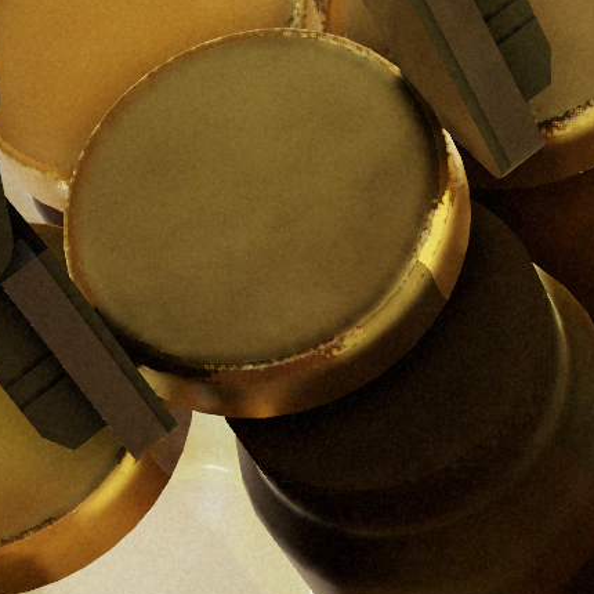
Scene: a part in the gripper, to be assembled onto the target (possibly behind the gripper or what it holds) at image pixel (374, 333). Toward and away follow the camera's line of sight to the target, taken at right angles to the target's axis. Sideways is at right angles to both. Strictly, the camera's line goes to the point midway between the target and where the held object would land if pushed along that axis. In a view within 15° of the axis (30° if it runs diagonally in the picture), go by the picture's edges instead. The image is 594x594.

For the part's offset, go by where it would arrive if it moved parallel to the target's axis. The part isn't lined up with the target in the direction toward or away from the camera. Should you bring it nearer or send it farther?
Nearer

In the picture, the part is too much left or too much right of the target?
Too much left

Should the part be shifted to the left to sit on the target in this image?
No

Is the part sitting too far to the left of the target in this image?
Yes

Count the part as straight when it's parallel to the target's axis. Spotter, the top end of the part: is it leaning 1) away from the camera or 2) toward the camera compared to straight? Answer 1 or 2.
2
